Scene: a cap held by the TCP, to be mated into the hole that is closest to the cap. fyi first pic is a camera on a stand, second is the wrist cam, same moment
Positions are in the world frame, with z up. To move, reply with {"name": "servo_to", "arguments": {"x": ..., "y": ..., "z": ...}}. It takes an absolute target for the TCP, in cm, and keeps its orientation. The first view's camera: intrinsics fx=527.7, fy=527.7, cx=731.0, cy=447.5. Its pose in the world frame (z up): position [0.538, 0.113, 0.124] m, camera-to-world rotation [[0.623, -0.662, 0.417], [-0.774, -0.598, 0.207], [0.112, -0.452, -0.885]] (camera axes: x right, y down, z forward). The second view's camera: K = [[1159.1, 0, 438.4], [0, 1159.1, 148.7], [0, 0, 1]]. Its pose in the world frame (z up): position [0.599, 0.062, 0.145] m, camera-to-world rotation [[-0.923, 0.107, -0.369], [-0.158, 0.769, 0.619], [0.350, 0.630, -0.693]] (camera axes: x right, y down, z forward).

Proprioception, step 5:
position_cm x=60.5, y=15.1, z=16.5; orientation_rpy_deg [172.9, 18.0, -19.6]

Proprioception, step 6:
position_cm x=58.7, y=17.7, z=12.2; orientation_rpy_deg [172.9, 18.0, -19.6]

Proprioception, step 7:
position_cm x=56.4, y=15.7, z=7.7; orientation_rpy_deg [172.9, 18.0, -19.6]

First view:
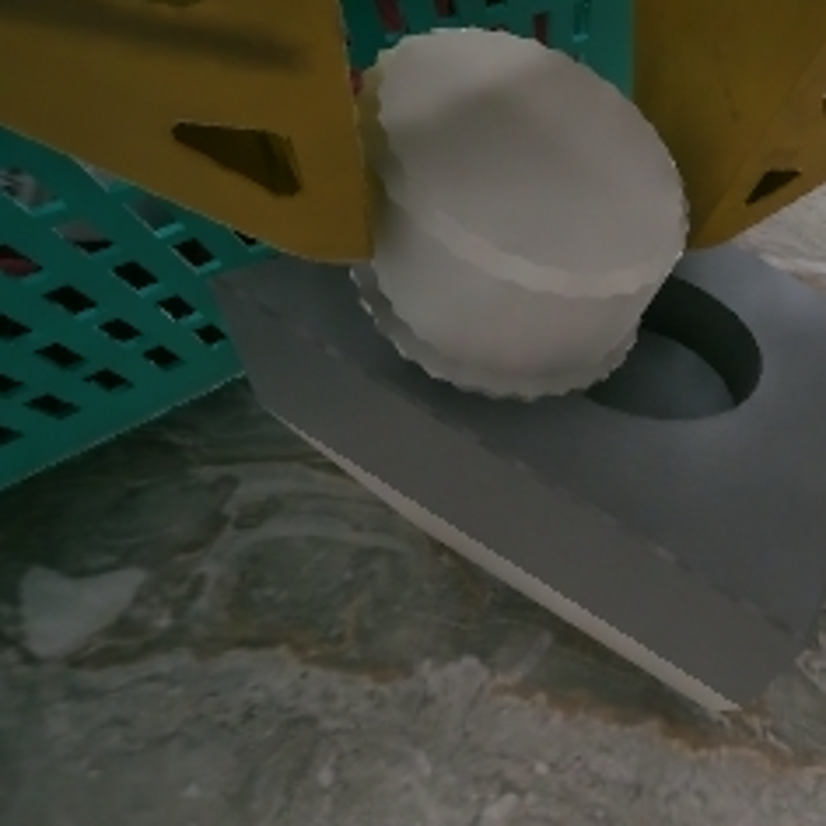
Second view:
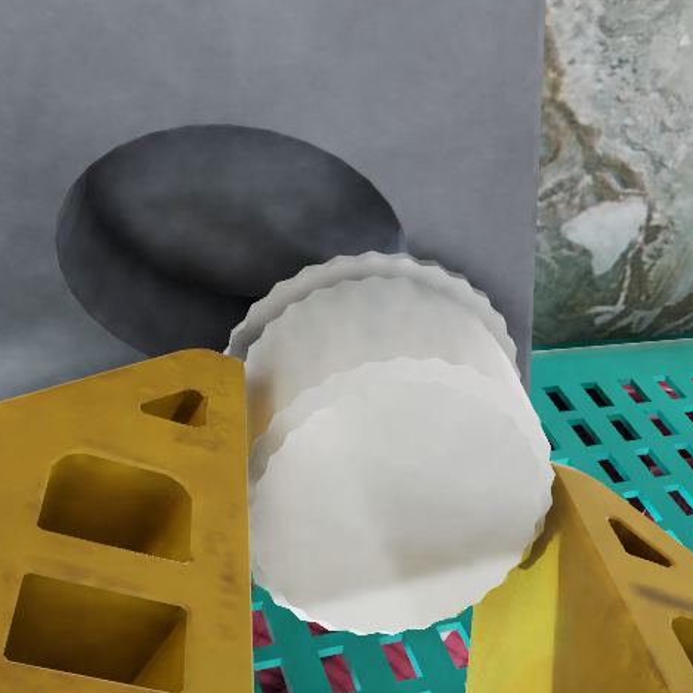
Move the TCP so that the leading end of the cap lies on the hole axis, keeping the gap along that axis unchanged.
{"name": "servo_to", "arguments": {"x": 57.9, "y": 14.6, "z": 7.2}}
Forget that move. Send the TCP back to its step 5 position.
{"name": "servo_to", "arguments": {"x": 60.5, "y": 15.1, "z": 16.5}}
